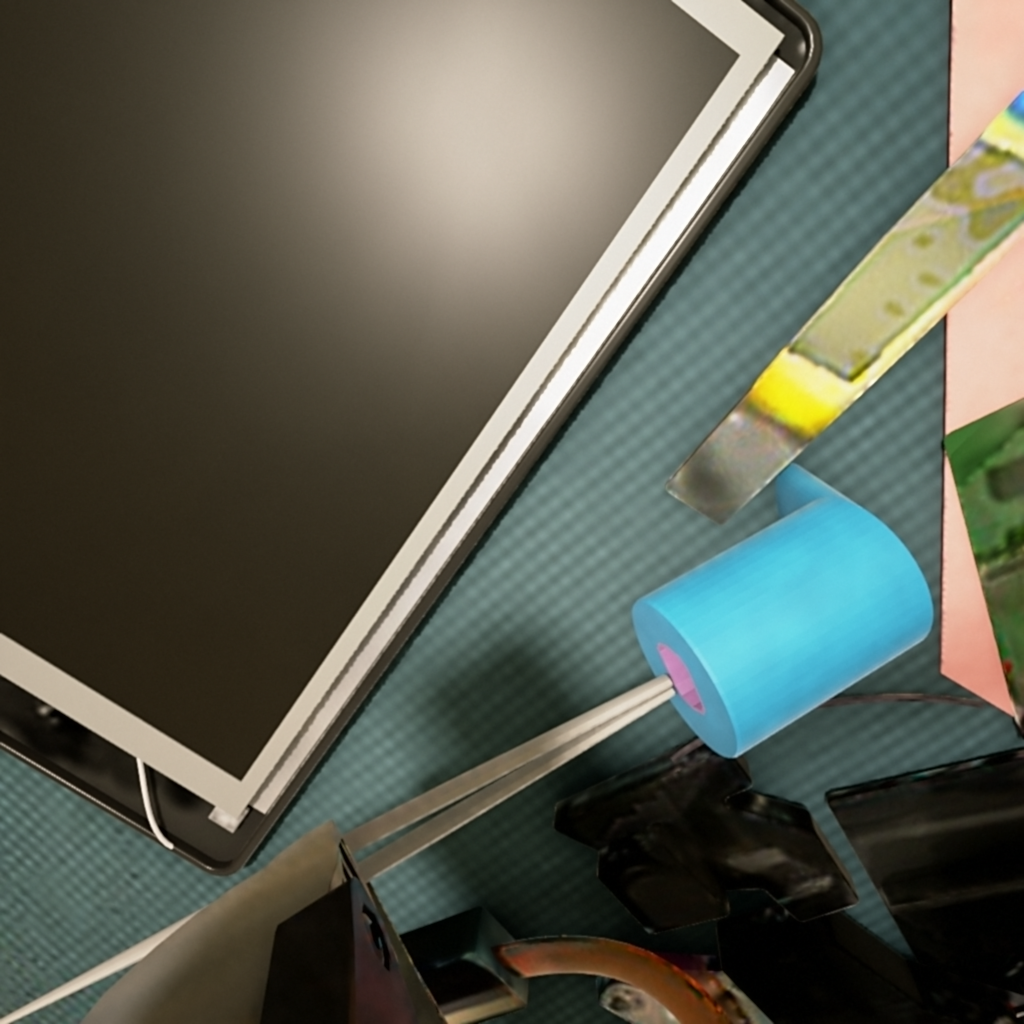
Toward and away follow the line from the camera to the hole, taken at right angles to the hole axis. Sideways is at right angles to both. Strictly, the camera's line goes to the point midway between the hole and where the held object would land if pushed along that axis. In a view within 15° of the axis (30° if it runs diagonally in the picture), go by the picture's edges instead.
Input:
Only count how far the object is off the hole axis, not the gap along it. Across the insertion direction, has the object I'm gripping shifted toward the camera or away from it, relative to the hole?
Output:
It has shifted away from the camera.

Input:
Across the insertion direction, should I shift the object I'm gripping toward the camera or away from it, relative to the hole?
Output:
I should shift it toward the camera.
